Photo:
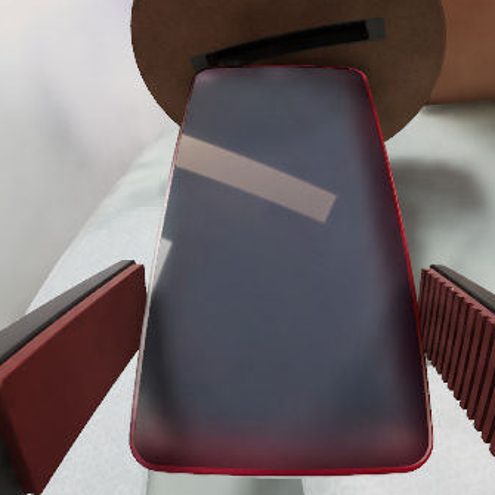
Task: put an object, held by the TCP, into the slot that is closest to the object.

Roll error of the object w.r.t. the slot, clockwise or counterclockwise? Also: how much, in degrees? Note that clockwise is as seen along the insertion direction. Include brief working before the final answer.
Across its leading end, its midline runs from (203, 74) to (355, 75)
Matched to the slot, that would run from (208, 90) to (354, 57)
So it's rolled about 16° clockwise
Answer: Clockwise, 16°
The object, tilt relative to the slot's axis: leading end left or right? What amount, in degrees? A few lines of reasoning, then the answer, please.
Leading end at (279, 72)
50 mm back along its center line: (280, 137)
If it were straight, that would be at (268, 122)
The difference has a component of 14.7 px right
At about 2.67 px/mm, that's 14.7 / 2.67 = 5.5 mm
Its back end leans asin(5.5 / 50) = 6° that way, so its leading end points left
Answer: Left, 6°
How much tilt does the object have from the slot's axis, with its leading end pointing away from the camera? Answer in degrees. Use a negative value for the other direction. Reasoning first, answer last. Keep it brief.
Leading end at (279, 72)
50 mm back along its center line: (280, 137)
If it were straight, that would be at (268, 122)
The difference has a component of 13.6 px farther from the camera
At about 2.2 px/mm, that's 13.6 / 2.2 = 6.2 mm
Its back end leans asin(6.2 / 50) = 7° that way, so its leading end points closer to the camera
Answer: -7
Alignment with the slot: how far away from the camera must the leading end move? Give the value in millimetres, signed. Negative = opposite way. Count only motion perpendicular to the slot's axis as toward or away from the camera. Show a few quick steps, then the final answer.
Leading end at (279, 72), slot at (285, 44)
Gap along the axis ≈ 10.4 mm
Pushed straight in, it lands at (281, 64)
Its miss has a component of 20.6 px farther from the camera
Scale that way ≈ 1.84 px/mm
Offset = 20.6 / 1.84 = 11.2 mm
Answer: -11.2
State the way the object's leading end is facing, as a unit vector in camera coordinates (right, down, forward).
[0.02, -0.92, 0.39]
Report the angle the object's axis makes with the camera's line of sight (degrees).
31°
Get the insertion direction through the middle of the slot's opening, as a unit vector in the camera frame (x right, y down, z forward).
[0.11, -0.85, 0.52]
